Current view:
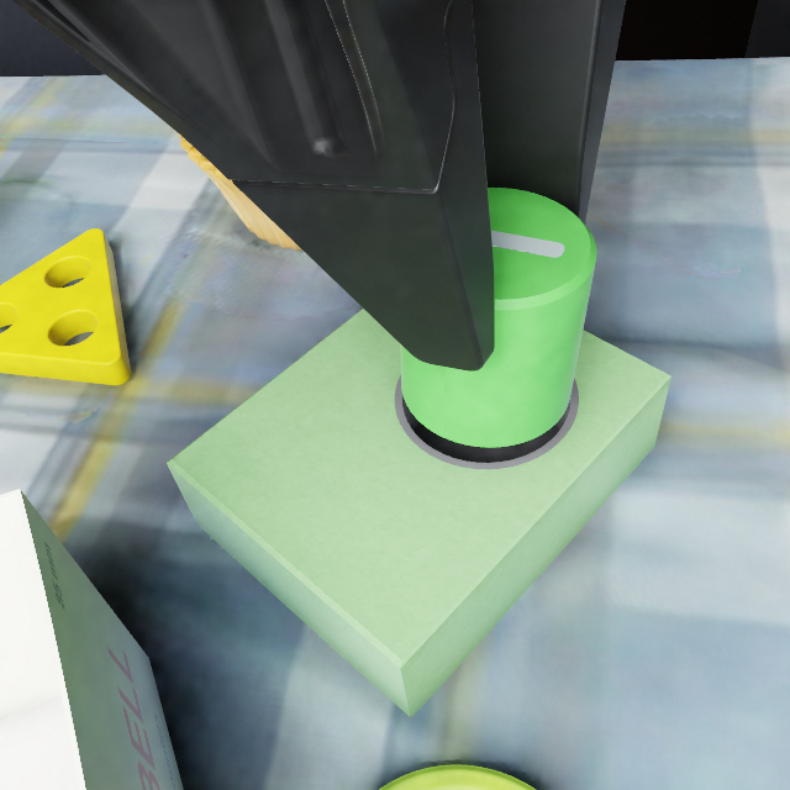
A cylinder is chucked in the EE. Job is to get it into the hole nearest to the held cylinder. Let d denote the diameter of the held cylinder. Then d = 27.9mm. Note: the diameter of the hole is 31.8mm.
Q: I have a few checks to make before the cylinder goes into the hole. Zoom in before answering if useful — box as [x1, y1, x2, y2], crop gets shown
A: [270, 160, 750, 640]
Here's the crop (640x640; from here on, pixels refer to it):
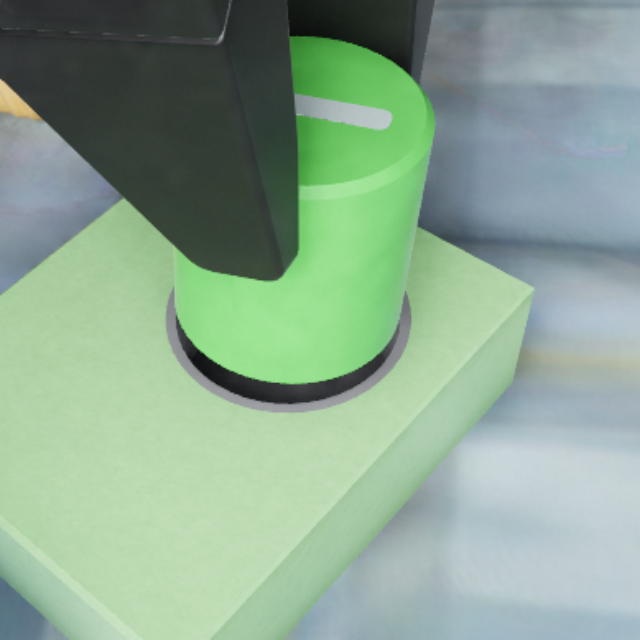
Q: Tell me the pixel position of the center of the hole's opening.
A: [286, 312]
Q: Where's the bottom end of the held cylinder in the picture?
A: [286, 302]
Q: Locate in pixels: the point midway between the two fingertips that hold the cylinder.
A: [308, 174]
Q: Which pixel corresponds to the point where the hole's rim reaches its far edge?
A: [285, 232]
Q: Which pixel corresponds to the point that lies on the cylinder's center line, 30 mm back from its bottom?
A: [301, 105]
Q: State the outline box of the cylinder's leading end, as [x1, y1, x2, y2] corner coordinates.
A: [174, 226, 399, 389]
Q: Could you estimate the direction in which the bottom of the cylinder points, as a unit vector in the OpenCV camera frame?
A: [0.03, 0.68, 0.73]
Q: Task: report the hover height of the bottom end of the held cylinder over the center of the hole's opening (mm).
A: 16.0 mm
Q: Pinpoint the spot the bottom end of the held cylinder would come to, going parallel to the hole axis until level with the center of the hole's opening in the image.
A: [287, 379]
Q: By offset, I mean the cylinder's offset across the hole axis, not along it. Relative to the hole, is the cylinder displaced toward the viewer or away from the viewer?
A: Toward the viewer
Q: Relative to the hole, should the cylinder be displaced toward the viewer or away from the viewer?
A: Away from the viewer
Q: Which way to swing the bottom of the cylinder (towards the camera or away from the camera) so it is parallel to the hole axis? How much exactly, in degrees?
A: away, 3°
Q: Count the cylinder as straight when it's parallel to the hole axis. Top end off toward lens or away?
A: away
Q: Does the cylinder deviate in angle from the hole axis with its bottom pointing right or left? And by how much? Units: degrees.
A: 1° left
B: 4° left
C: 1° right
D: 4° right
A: B
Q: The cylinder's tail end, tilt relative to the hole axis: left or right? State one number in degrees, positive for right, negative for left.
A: 4
